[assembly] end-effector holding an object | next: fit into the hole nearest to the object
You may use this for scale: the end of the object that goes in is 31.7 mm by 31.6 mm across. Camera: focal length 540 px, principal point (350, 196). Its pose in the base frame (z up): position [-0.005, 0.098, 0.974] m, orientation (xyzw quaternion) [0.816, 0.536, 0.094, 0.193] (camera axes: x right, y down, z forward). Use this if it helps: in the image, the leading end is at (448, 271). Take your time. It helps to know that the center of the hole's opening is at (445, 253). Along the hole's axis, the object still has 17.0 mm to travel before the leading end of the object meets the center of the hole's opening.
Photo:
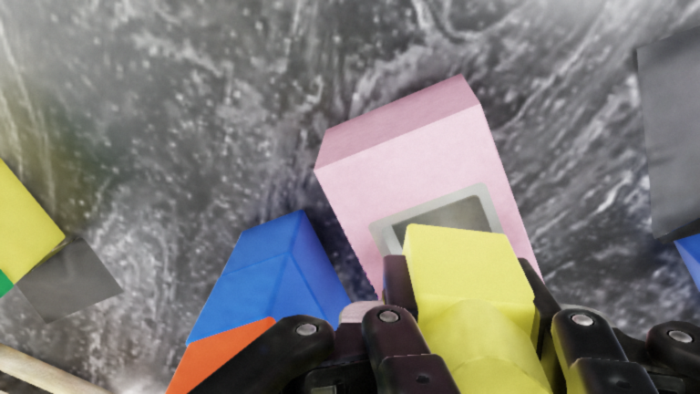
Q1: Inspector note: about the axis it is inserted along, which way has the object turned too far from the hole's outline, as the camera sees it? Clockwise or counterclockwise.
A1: clockwise
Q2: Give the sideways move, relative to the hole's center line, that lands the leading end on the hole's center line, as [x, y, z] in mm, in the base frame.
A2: [3.5, -0.3, 0.0]
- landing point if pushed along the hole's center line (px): (442, 244)
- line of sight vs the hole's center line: 31 degrees
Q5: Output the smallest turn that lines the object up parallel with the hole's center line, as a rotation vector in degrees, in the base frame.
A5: [1, -1, 0]
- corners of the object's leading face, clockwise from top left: (407, 222), (508, 234), (485, 315), (392, 305)
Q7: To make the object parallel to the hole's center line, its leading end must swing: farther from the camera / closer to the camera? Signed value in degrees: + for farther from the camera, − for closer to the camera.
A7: 1
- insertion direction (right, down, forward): [0.05, -0.42, 0.91]
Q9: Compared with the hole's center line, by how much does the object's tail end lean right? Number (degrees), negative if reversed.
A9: 1
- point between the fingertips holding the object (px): (451, 283)
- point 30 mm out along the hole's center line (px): (456, 303)
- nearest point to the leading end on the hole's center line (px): (451, 279)
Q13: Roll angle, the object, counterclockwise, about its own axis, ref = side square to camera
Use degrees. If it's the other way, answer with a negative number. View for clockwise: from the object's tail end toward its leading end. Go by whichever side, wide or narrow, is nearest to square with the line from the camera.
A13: -23
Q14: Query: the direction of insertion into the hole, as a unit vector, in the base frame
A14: [0.00, 0.00, -1.00]
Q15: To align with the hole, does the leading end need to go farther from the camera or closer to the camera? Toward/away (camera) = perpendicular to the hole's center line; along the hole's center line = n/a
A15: farther
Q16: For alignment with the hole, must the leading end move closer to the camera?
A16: no
